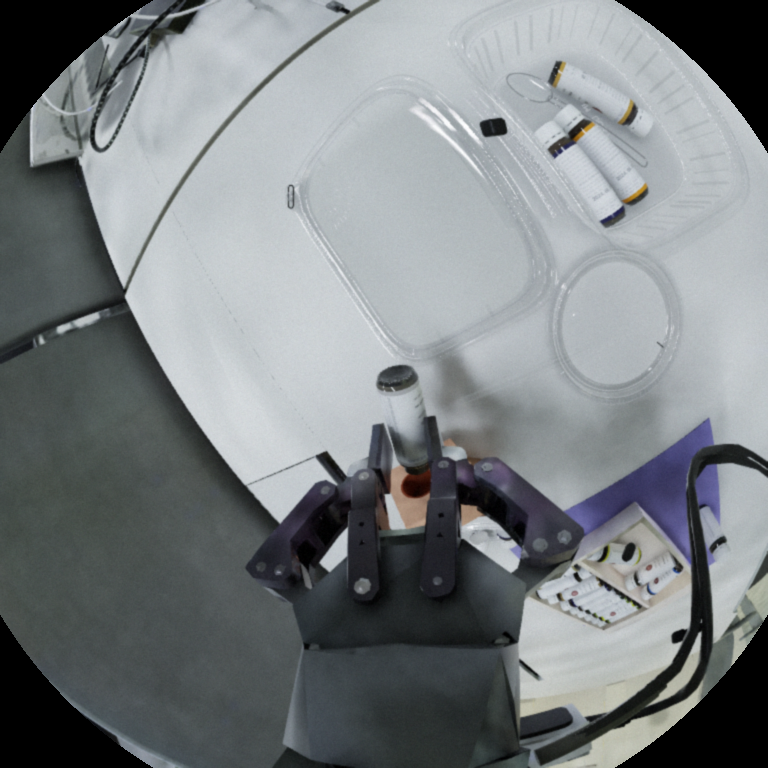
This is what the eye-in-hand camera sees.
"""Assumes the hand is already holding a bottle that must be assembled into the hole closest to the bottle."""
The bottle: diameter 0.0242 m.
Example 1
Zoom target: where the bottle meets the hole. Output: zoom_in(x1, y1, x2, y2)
zoom_in(300, 340, 490, 530)
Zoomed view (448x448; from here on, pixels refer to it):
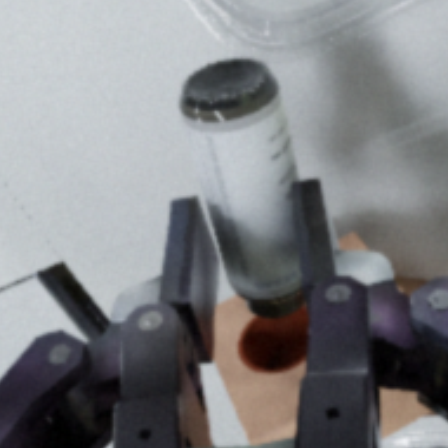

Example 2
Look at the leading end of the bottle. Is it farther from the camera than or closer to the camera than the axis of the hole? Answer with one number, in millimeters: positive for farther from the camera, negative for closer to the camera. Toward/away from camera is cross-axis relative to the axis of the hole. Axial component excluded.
-8

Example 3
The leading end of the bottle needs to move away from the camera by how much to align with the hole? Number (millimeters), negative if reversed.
8

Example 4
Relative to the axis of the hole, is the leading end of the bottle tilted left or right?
left

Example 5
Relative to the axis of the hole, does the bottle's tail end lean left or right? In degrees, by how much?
right, 9.2°

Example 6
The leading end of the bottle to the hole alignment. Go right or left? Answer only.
left

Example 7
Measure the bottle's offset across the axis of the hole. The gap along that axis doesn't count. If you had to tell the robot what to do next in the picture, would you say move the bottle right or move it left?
I'd say move it left.
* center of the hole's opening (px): (279,337)
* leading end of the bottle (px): (276,294)
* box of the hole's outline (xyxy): [242, 306, 318, 369]
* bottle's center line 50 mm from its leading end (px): (242,150)
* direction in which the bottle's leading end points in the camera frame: [0.23, 0.85, 0.48]
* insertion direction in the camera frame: [0.38, 0.80, 0.46]
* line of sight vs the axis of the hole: 43.0°
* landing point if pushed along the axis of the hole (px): (302,347)
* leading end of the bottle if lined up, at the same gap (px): (253,285)
